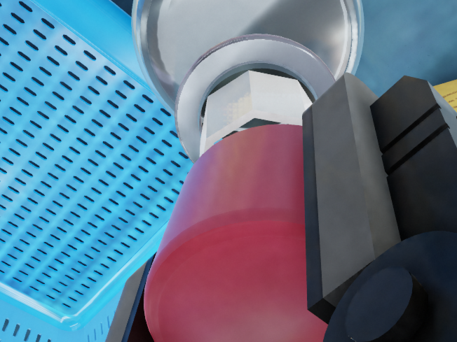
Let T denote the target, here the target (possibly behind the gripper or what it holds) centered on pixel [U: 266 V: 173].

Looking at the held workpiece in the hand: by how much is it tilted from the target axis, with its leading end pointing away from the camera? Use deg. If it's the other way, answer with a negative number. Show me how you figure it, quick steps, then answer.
Leading end at (285, 223)
20 mm back along its center line: (273, 324)
If it were straight, that would be at (301, 325)
The difference has a component of 2.8 px nearer to the camera
At about 6.42 px/mm, that's 2.8 / 6.42 = 0.4 mm
Its rear end leans asin(0.4 / 20) = 1° that way, so its leading end points further from the camera
So: 1
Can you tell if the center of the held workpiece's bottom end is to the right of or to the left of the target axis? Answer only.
right
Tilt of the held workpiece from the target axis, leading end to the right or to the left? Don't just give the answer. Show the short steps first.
Leading end at (285, 223)
20 mm back along its center line: (273, 324)
If it were straight, that would be at (301, 325)
The difference has a component of 26.8 px to the left
At about 8.97 px/mm, that's 26.8 / 8.97 = 3.0 mm
Its rear end leans asin(3.0 / 20) = 9° that way, so its leading end points to the right
So: right
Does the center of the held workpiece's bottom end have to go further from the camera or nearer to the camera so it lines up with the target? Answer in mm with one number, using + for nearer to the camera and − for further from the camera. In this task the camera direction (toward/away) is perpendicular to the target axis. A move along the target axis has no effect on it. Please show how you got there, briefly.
Leading end at (285, 223), target at (266, 173)
Gap along the axis ≈ 25.6 mm
Pushed straight on, it lands at (273, 137)
Its miss has a component of 34.2 px nearer to the camera
Scale that way ≈ 5.13 px/mm
Offset = 34.2 / 5.13 = 6.7 mm
So: -6.7
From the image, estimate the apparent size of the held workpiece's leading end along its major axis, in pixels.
216
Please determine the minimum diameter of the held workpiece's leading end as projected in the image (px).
178
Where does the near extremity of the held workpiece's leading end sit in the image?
(273, 124)
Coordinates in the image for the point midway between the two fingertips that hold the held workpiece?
(284, 251)
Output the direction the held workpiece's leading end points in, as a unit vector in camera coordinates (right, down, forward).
[0.05, -0.61, 0.79]
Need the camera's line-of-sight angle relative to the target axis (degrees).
30
